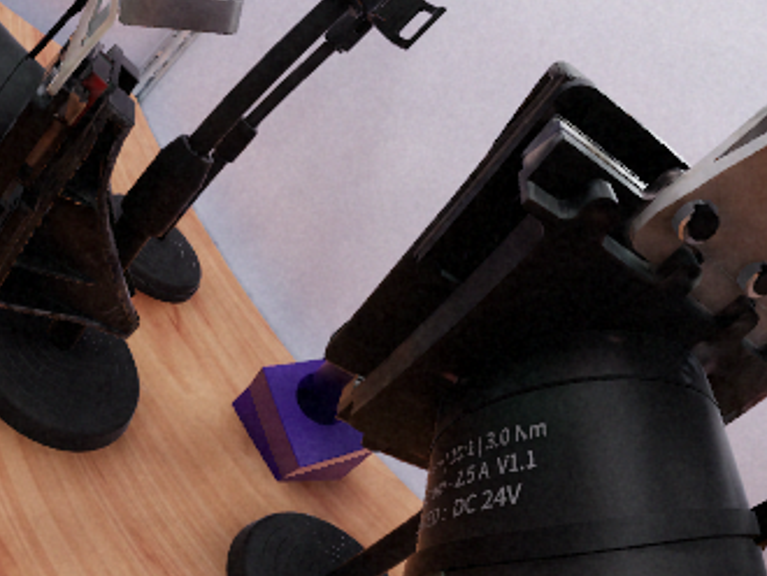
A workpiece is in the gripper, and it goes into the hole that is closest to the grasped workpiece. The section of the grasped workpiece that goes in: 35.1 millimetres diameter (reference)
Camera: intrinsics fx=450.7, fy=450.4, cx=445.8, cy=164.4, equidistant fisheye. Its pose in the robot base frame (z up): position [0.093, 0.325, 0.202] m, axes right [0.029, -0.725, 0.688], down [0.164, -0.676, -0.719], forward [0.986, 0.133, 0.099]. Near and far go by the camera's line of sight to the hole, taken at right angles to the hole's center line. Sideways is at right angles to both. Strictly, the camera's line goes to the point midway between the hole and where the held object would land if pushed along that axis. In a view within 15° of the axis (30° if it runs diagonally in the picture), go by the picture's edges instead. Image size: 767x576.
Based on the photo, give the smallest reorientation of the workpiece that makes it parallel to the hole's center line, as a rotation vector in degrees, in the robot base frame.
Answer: [-2, 7, -1]

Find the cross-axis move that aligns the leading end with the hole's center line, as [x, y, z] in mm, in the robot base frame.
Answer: [-7.6, 0.8, -4.8]

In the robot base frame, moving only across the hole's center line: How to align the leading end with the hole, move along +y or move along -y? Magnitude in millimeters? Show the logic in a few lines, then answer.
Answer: Move right ≈ -0.2 mm, along [-0.05, -1.00, -0.03]
Move to the far side ≈ -9.0 mm, along [0.84, -0.06, 0.53]
y: -0.2 × -1.0 + -9.0 × -0.06 = 0.7 mm
Final answer: 0.7 mm +y

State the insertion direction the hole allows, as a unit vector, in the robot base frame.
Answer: [0.53, 0.00, -0.85]

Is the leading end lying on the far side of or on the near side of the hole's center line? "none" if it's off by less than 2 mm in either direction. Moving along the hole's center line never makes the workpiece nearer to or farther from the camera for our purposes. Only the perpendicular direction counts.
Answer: Far side

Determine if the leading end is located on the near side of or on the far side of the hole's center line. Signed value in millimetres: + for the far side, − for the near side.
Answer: 9.0
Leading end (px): (337,386)
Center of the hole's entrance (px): (323,398)
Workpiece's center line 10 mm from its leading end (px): (342,382)
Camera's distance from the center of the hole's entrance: 31.3 cm
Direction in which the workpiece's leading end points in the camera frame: [-0.54, 0.64, 0.56]
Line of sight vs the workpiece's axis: 27°
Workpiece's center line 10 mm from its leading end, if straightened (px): (343,381)
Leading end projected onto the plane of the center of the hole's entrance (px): (332,391)
